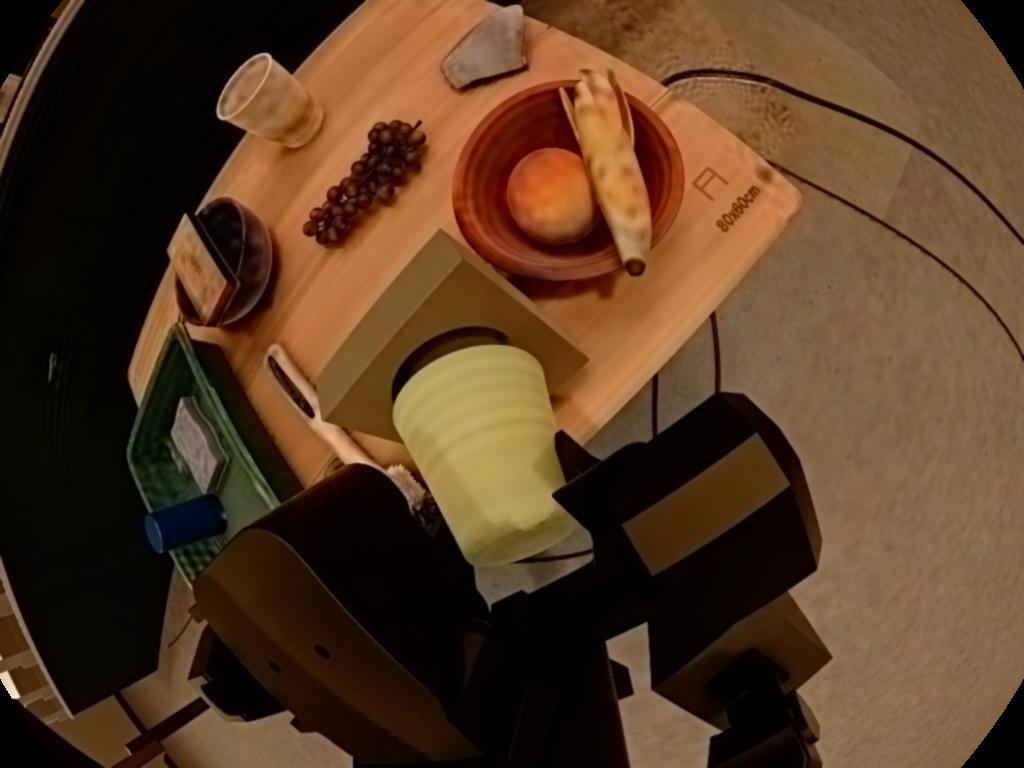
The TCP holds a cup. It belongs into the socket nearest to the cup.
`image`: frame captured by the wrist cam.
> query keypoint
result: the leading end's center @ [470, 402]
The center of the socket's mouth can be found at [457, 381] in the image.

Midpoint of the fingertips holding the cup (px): [507, 478]
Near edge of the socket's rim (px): [435, 336]
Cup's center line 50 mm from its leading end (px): [504, 488]
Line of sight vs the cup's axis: 54°
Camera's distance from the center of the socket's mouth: 24.3 cm
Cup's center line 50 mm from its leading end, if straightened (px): [512, 483]
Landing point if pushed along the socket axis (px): [448, 358]

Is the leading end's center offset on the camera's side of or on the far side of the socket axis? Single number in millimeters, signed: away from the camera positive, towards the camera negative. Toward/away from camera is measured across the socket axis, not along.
-20.6

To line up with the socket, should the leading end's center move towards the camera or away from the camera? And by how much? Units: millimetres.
Away, 20.6 mm

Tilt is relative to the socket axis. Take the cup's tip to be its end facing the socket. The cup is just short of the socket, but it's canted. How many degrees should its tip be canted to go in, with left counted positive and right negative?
+5°

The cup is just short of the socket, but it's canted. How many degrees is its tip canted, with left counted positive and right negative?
-5°
